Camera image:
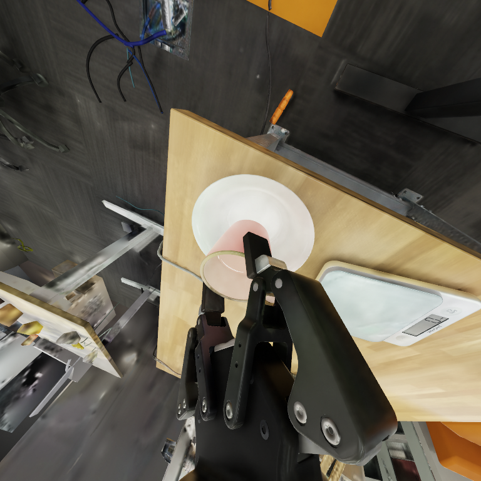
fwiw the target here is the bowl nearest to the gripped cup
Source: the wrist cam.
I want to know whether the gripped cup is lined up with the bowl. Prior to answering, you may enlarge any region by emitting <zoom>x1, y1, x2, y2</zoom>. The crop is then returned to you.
<zoom>140, 110, 400, 370</zoom>
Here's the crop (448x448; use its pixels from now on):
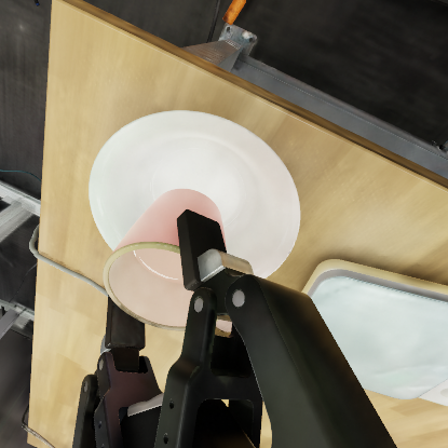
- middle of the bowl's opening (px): (184, 221)
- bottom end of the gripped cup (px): (186, 218)
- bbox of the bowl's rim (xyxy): [92, 116, 296, 292]
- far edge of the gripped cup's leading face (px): (176, 242)
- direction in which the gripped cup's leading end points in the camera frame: [0.21, -0.59, 0.78]
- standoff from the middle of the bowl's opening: 10.8 mm
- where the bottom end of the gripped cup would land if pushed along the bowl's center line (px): (189, 210)

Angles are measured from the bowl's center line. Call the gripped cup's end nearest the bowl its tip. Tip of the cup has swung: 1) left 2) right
1

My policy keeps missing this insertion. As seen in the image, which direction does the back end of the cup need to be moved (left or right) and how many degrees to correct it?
Left, 3 degrees

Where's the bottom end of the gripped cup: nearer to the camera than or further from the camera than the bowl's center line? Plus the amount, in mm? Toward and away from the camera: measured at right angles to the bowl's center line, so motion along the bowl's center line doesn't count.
11.3 mm nearer
